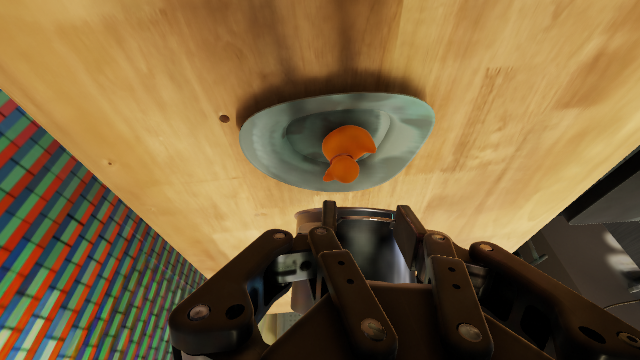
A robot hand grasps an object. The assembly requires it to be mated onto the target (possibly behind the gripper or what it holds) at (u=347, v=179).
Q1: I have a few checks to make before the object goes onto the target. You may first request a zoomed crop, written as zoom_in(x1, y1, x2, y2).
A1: zoom_in(260, 110, 430, 280)
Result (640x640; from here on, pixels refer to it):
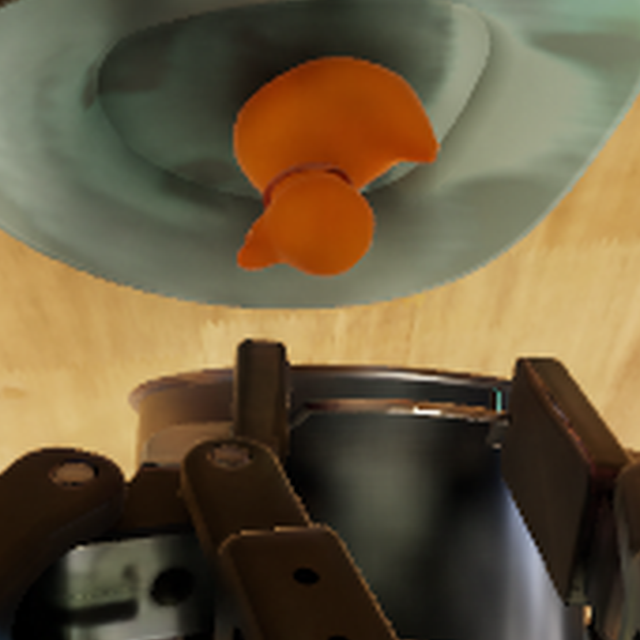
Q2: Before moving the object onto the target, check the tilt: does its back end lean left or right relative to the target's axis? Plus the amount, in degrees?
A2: Left, 11°
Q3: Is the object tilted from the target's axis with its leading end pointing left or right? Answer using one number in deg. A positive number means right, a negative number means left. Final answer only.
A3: 11
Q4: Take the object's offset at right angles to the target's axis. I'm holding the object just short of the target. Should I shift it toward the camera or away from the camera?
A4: I should shift it toward the camera.
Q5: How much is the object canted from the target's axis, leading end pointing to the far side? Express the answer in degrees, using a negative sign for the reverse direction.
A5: -20
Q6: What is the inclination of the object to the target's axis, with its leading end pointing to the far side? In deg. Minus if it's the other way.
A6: -20
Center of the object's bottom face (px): (353, 408)
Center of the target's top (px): (329, 261)
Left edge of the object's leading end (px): (132, 402)
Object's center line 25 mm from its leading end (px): (351, 529)
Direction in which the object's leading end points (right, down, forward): [0.05, -0.95, 0.30]
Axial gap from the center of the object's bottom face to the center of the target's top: 33 mm
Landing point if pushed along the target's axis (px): (332, 284)
